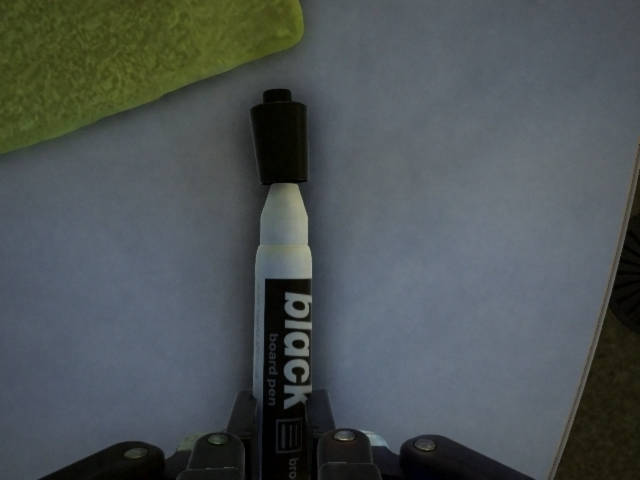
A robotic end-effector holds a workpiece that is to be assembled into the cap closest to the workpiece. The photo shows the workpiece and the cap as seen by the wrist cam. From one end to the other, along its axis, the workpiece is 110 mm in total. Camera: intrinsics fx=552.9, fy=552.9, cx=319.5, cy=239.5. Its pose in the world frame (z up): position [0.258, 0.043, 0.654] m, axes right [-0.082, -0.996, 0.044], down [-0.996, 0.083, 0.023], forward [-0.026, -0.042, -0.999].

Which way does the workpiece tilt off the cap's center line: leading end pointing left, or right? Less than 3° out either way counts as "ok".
right
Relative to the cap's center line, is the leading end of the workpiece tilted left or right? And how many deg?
5° right
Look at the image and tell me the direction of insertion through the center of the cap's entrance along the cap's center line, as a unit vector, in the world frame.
[1.00, 0.00, 0.00]
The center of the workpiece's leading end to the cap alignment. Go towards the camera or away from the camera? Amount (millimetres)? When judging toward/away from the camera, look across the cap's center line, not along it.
Hard to tell from this view: somewhere between 4.0 mm towards and 12.0 mm away. I'd look again from closer, or from another side.
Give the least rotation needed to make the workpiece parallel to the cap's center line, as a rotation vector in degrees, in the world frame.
[0, -4, 5]
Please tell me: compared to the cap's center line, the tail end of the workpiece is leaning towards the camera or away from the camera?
towards
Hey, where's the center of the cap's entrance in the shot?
[284, 181]
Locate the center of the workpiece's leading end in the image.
[284, 184]
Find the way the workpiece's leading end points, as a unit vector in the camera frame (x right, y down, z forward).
[0.01, -1.00, 0.04]
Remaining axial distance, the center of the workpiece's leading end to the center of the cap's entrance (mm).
1.1 mm
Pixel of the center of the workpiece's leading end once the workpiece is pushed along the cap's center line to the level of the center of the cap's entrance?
[284, 181]
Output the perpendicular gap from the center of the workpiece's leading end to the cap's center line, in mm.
1.7
